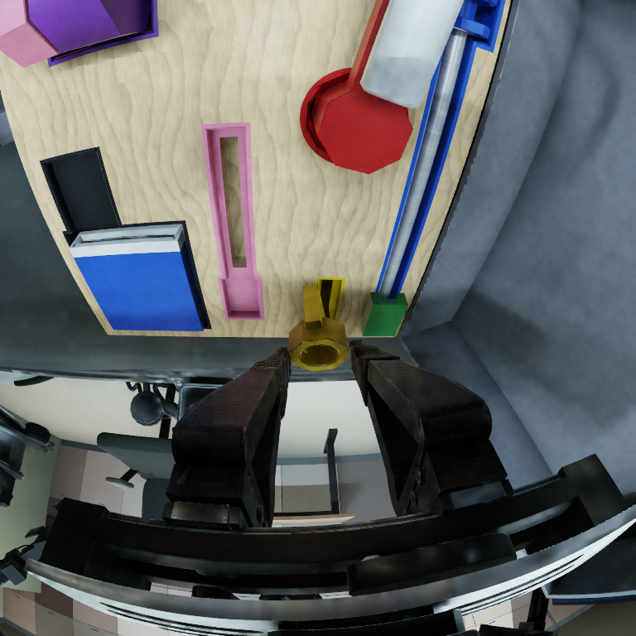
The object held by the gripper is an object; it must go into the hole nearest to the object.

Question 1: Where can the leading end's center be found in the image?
(316, 309)

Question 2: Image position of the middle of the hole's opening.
(327, 307)

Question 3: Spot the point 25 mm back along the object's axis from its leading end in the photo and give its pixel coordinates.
(319, 350)

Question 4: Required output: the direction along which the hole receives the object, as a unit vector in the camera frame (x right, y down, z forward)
[-0.06, -0.78, 0.63]

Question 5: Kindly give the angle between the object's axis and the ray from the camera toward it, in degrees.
50°

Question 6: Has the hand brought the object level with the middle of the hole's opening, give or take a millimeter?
yes

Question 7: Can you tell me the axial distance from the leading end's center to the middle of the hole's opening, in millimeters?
0.7 mm

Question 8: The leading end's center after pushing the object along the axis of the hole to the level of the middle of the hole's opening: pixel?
(316, 308)

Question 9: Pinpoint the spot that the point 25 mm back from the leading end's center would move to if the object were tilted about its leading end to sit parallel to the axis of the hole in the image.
(319, 350)

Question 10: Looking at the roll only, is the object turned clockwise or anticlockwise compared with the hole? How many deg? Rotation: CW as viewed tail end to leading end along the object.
anticlockwise, 14°

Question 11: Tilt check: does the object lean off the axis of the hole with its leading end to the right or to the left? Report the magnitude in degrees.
0°

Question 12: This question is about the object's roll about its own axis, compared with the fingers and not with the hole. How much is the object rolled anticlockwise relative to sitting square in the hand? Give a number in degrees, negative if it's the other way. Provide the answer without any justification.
+8
